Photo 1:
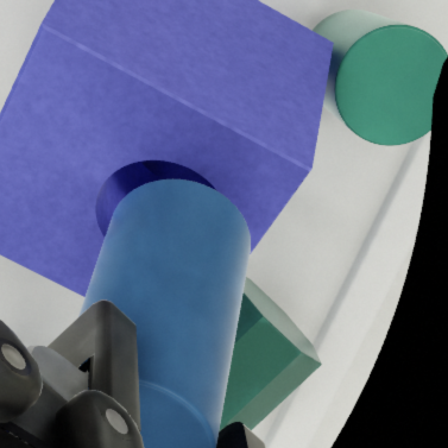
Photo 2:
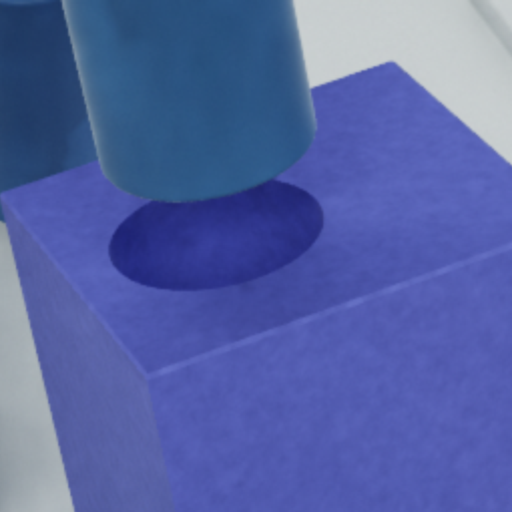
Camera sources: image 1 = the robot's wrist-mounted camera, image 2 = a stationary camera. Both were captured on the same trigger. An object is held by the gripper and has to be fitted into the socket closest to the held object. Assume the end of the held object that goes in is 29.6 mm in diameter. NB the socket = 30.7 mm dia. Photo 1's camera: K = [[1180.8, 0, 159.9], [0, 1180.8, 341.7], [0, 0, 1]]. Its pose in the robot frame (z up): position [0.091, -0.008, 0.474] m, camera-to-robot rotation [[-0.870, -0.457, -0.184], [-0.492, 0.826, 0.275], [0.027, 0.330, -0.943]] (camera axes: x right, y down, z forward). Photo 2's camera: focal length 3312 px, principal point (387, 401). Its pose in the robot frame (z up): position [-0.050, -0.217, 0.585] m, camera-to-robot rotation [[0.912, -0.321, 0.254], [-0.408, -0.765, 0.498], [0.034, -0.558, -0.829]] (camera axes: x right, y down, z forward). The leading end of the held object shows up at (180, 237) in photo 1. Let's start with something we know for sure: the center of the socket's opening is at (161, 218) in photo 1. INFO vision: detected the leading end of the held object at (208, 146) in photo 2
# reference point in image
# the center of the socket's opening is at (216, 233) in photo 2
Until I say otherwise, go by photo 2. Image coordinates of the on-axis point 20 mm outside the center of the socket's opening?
(191, 107)
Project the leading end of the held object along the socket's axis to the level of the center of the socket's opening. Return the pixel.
(234, 276)
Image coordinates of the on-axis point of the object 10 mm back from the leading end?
(195, 81)
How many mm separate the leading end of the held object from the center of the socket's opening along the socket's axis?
20.4 mm
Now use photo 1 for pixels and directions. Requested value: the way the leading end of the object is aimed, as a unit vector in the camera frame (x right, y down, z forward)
[0.16, -0.65, 0.74]
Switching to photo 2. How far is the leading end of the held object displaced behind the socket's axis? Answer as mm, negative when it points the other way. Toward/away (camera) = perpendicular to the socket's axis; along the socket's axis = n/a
-13.0
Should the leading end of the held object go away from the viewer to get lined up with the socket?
yes
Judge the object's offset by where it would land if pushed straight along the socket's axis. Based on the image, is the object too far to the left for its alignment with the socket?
No
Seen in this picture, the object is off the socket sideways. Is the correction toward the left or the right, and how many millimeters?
Toward the left, 1.3 mm
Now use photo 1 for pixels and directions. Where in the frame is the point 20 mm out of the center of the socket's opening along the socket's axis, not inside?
(144, 271)
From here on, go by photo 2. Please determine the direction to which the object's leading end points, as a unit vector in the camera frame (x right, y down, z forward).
[0.15, 0.82, 0.56]
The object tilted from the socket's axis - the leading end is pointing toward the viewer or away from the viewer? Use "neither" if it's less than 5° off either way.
neither
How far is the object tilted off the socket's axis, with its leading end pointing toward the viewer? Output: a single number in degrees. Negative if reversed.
-1
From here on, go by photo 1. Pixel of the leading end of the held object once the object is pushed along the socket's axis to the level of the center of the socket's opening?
(196, 183)
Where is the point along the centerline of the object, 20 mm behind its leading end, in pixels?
(165, 297)
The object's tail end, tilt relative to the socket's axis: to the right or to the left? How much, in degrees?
1° right
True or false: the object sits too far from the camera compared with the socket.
False
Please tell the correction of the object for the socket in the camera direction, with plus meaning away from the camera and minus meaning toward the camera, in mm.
+12.0 mm
